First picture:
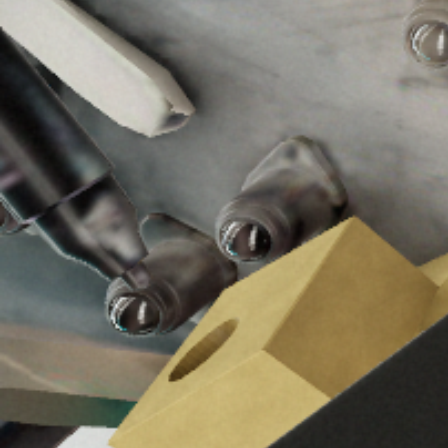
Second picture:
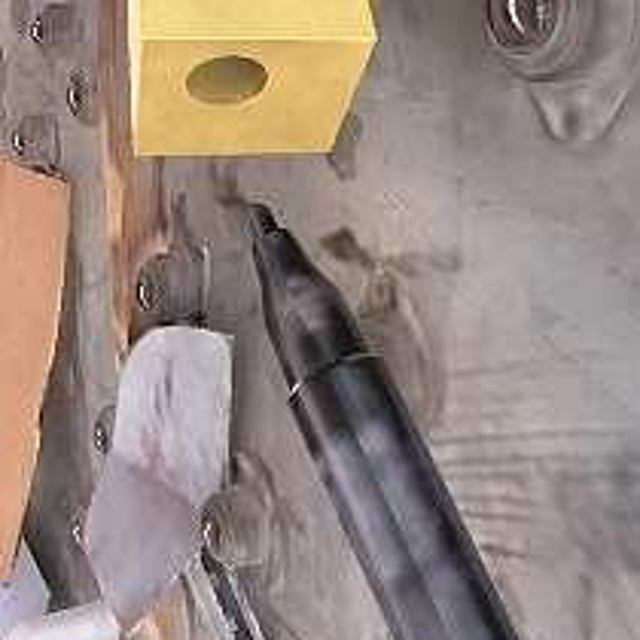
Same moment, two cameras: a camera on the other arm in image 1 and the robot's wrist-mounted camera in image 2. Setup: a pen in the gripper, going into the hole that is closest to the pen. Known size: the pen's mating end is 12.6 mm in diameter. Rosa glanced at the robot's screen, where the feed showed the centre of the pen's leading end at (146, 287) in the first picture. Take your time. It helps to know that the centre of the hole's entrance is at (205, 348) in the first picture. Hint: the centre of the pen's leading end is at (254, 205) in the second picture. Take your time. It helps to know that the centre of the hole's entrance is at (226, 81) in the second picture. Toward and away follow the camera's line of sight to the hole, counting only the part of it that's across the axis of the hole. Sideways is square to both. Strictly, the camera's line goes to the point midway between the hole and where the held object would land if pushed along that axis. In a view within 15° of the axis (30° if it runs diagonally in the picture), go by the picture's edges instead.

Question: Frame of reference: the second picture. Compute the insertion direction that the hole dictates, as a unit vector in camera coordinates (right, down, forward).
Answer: [-0.13, -0.89, 0.43]

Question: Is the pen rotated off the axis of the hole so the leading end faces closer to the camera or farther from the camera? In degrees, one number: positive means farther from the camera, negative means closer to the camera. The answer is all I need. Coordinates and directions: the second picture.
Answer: 1

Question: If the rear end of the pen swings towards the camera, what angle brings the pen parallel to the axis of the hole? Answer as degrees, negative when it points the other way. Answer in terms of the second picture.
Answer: -1

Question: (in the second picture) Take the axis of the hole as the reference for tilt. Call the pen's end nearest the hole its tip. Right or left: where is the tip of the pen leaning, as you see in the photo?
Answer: left

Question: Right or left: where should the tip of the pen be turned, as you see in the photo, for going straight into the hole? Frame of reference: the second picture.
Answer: right

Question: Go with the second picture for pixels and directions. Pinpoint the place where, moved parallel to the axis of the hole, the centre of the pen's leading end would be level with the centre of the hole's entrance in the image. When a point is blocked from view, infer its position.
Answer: (239, 84)

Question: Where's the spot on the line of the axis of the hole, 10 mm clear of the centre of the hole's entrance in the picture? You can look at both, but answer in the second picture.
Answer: (232, 131)

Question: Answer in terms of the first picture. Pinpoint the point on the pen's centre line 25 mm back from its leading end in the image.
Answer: (83, 211)

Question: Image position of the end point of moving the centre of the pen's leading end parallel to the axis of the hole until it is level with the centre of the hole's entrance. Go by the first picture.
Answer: (215, 337)

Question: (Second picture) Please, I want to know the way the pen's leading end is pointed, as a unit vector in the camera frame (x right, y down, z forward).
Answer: [-0.39, -0.82, 0.42]

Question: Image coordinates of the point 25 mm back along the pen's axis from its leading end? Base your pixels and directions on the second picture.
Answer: (320, 347)

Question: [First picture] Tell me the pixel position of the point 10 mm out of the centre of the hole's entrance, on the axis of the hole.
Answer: (174, 327)

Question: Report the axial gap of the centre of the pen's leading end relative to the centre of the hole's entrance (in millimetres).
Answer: 22.9

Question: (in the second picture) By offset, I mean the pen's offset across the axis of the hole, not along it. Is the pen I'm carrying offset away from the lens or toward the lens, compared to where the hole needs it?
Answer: It's offset away from the lens.

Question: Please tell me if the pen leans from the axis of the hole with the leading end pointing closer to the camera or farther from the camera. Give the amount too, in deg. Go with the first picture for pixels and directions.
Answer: 13° closer

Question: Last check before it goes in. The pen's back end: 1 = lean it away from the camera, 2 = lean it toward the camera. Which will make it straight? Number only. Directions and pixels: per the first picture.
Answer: 2
